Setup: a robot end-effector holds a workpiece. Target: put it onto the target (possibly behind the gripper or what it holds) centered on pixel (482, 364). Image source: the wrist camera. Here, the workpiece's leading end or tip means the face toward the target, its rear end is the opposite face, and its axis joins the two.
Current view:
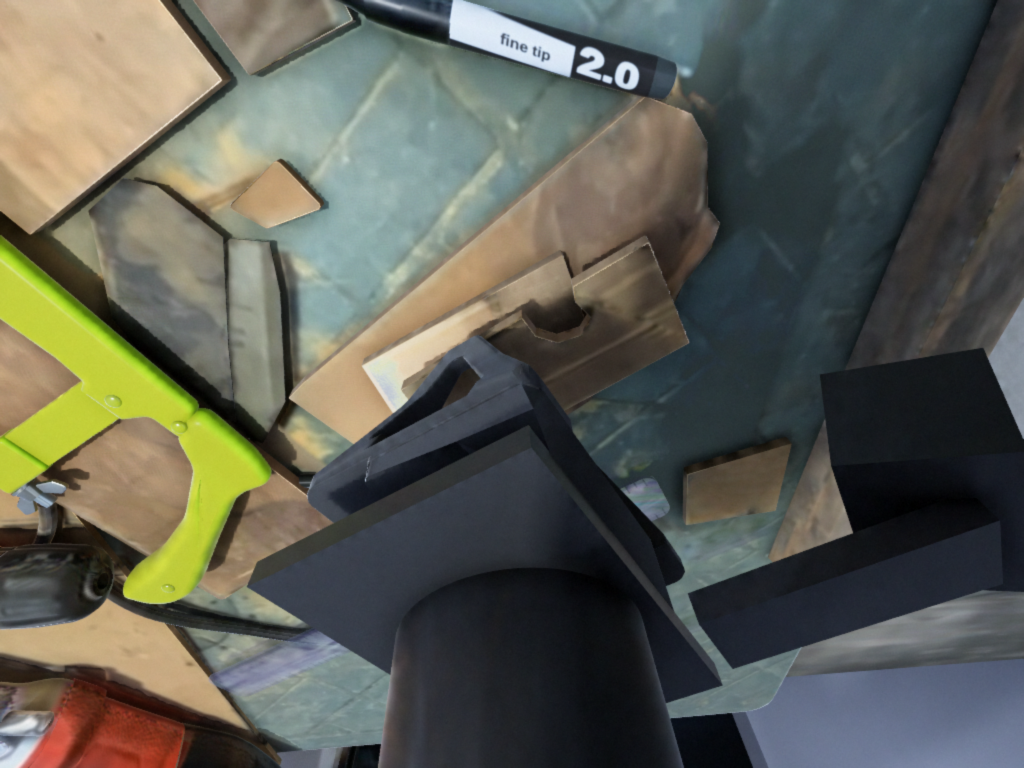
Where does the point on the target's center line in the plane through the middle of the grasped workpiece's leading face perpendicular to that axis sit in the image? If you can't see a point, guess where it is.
(483,386)
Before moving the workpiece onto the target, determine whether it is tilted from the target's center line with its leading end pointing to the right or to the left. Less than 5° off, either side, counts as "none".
none
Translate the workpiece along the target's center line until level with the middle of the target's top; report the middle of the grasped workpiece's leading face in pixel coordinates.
(536,338)
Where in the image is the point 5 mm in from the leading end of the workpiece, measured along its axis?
(543,365)
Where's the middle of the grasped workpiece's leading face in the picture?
(541,359)
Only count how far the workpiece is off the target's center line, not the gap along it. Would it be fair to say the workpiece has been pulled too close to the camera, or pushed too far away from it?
pulled
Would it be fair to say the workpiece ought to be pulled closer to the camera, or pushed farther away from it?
pushed
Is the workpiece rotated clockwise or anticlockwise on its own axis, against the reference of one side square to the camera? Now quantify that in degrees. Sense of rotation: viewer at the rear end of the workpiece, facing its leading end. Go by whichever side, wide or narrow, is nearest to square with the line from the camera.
17° anticlockwise
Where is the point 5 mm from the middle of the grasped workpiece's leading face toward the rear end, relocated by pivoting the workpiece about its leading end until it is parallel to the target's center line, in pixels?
(542,365)
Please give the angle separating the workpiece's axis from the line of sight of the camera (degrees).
32
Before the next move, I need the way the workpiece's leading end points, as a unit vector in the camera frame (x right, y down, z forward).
[-0.09, -0.55, 0.83]
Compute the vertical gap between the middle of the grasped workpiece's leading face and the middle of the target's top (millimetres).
17.2
